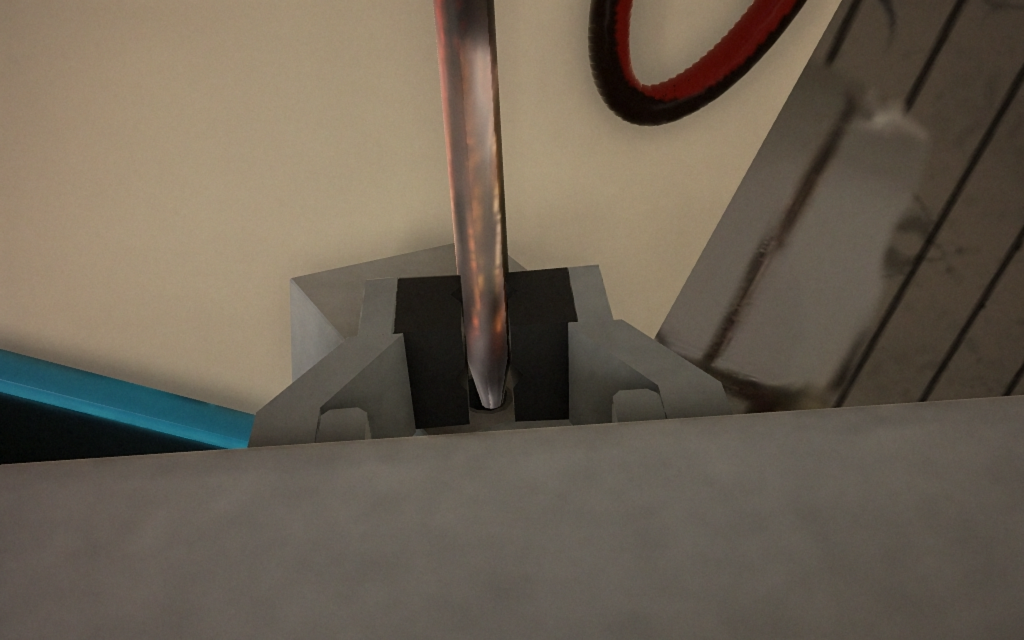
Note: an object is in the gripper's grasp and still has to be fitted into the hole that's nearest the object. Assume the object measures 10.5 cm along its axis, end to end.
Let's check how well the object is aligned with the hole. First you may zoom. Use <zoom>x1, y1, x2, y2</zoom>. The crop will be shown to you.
<zoom>360, 290, 700, 630</zoom>
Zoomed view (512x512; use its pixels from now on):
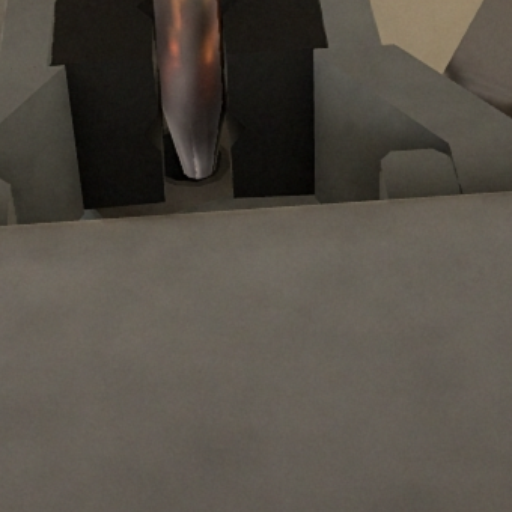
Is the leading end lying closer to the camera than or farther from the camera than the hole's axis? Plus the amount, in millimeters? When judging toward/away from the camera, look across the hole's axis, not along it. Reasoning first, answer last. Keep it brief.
Leading end at (199, 169), hole at (183, 156)
Gap along the axis ≈ 5.4 mm
Pushed straight in, it lands at (194, 208)
Its miss has a component of 50.5 px closer to the camera
Scale that way ≈ 5.34 px/mm
Offset = 50.5 / 5.34 = 9.5 mm
Answer: closer, 9.5 mm
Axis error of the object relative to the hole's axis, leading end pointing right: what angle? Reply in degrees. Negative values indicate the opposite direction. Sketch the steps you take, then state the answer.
Leading end at (199, 169)
10 mm back along its center line: (193, 91)
If it were straight, that would be at (207, 94)
The difference has a component of 14.8 px left
At about 9.42 px/mm, that's 14.8 / 9.42 = 1.6 mm
Its tail end leans asin(1.6 / 10) = 9° that way, so its leading end points right
Answer: 9
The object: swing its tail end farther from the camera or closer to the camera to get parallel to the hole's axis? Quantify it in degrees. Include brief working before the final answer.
If it were straight, the object would be seen about 53° from end-on
It's seen about 57° from end-on
Its tail end leans 57 - 53 = 4° farther from the camera, so its leading end points closer to the camera
Answer: closer, 4 degrees
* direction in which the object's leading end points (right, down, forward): [0.05, 0.88, 0.47]
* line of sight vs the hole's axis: 54 degrees
